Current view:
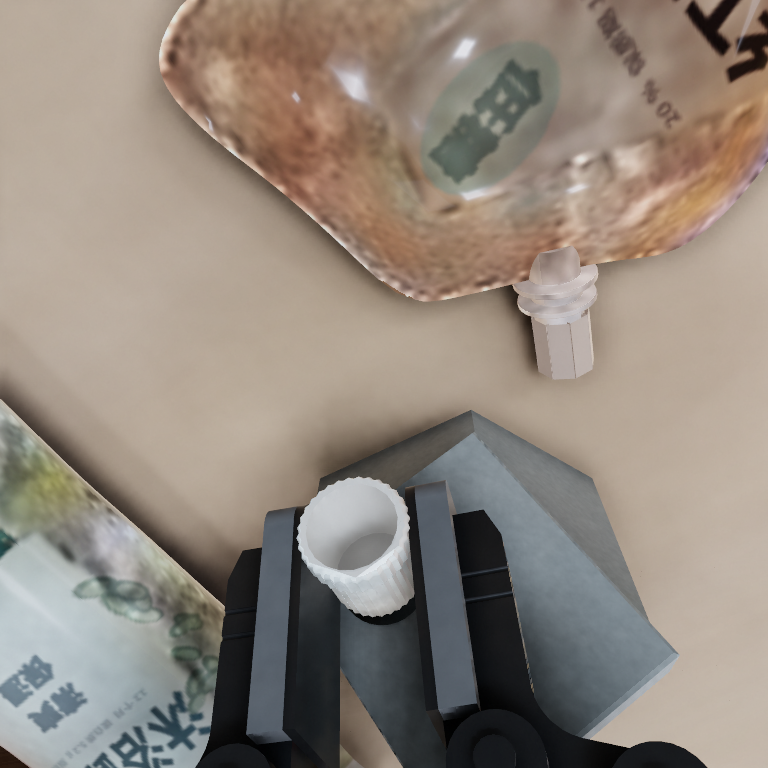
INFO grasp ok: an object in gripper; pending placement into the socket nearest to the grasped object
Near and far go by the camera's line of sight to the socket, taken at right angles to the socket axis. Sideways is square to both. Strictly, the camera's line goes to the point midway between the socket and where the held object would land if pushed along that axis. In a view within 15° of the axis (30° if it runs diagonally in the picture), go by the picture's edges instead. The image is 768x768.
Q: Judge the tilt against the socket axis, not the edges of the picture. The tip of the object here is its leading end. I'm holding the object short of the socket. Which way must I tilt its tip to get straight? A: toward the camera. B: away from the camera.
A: B

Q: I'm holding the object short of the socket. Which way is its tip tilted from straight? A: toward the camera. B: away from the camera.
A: A

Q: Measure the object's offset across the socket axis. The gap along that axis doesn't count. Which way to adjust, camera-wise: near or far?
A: Far.

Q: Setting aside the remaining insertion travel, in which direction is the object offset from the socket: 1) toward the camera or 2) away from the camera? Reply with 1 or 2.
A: 1

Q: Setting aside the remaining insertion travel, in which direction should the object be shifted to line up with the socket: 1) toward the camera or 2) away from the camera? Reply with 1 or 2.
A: 2
